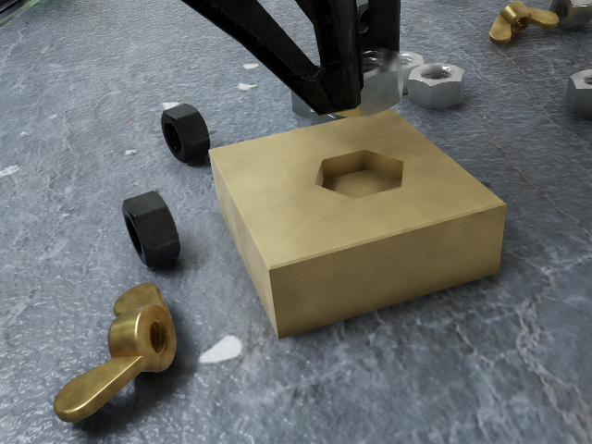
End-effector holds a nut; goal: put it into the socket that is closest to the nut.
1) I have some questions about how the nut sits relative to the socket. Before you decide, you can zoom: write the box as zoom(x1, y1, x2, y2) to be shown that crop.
zoom(310, 40, 510, 240)
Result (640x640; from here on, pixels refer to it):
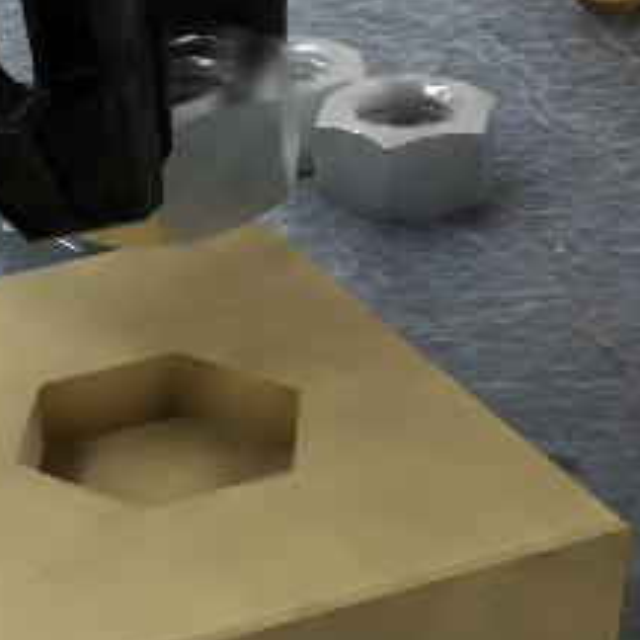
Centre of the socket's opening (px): (160,425)
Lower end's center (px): (179,193)
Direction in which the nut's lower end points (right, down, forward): [0.22, 0.79, 0.57]
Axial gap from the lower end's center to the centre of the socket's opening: 16.3 mm
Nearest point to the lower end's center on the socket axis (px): (154,273)
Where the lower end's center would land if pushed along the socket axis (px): (183,338)

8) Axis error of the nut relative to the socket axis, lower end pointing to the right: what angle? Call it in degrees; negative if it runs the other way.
+8

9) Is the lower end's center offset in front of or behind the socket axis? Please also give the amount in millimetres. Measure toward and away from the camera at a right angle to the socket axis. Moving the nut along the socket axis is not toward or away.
18.1 mm behind

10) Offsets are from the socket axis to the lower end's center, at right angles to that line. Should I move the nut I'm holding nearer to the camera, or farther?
I should move it nearer.

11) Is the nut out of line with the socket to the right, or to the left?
right

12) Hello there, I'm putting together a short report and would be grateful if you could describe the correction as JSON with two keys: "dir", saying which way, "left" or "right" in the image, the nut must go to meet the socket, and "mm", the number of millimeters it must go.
{"dir": "left", "mm": 2.6}

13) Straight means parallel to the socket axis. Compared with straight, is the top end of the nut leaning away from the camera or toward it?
Toward

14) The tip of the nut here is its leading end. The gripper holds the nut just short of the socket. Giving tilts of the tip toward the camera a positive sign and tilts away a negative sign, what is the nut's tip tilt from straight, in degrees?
-2°
